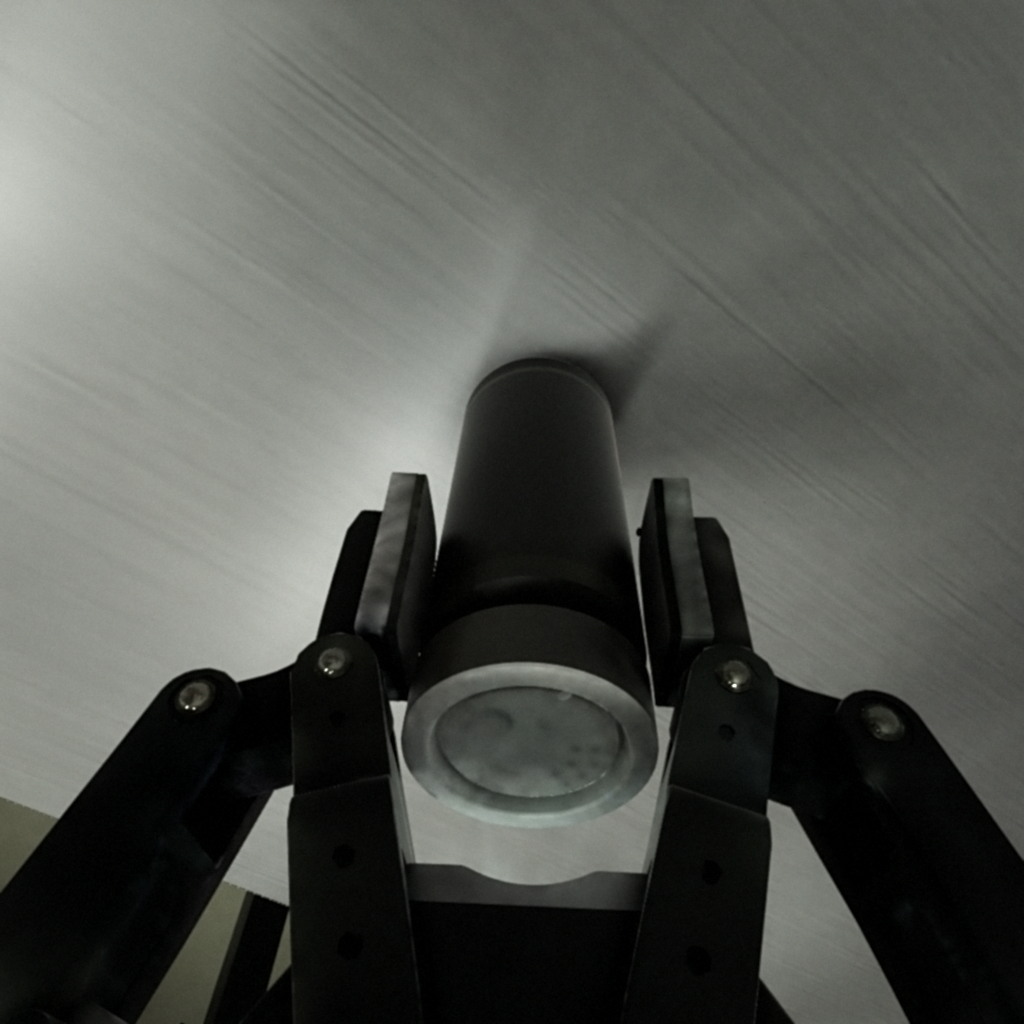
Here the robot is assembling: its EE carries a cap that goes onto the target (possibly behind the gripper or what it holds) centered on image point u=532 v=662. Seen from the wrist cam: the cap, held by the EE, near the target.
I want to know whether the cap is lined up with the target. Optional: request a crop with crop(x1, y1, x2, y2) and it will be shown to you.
crop(280, 420, 710, 850)
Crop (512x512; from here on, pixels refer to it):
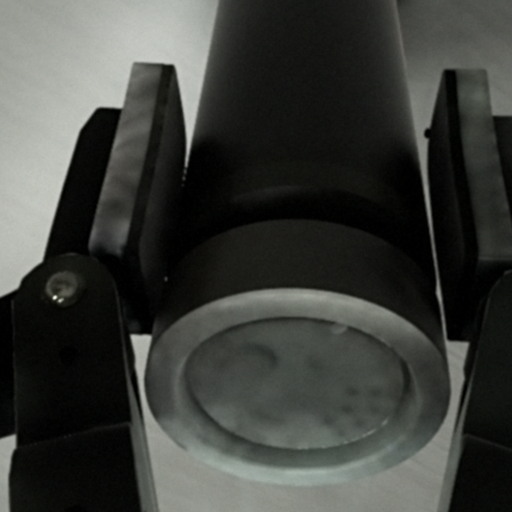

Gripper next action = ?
It's lined up and straight, so guide it straight on.

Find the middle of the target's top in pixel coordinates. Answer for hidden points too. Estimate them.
(300, 289)

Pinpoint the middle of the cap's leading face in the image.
(298, 323)

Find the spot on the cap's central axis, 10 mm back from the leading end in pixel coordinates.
(296, 381)

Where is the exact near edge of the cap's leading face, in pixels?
(300, 219)

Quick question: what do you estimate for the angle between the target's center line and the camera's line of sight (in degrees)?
46.2

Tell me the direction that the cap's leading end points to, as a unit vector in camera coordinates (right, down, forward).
[0.05, -0.58, 0.81]

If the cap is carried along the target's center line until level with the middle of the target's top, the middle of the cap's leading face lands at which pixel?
(299, 290)

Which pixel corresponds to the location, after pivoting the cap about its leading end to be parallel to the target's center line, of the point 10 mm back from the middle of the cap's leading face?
(297, 380)
